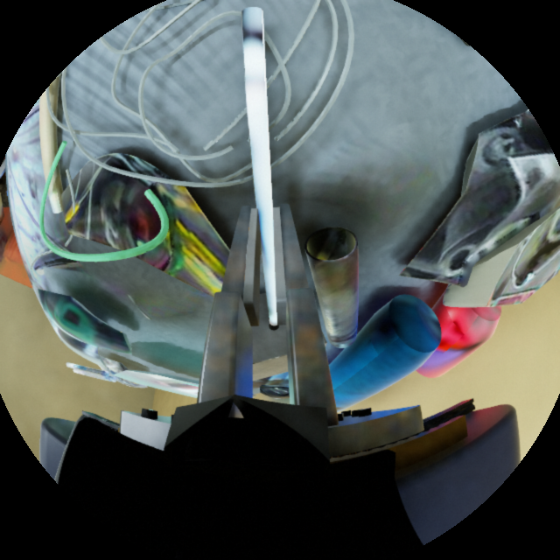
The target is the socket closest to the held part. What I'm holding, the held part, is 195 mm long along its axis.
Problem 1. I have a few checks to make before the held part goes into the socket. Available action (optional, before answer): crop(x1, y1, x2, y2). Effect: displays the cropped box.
crop(210, 270, 310, 370)
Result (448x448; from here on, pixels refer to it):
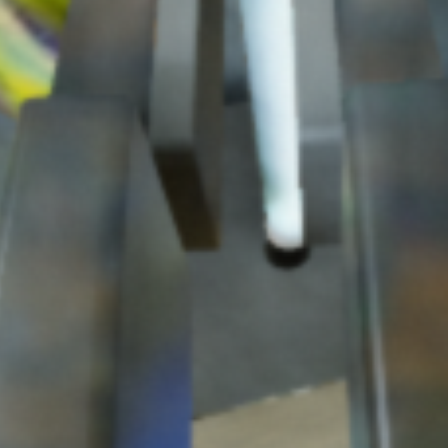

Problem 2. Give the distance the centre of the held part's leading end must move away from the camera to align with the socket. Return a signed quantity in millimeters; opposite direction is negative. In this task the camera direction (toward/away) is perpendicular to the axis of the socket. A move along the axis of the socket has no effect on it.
-3.2

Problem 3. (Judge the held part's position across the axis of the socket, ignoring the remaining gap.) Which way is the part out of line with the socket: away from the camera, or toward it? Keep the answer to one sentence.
It is out of line away from the camera.
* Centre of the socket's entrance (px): (287, 248)
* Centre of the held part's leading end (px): (289, 232)
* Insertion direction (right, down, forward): [0.00, 0.68, 0.74]
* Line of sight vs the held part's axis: 31 degrees
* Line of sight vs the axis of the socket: 30 degrees
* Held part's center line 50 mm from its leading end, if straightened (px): (281, 50)
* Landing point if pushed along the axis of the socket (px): (289, 233)
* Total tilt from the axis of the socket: 2 degrees
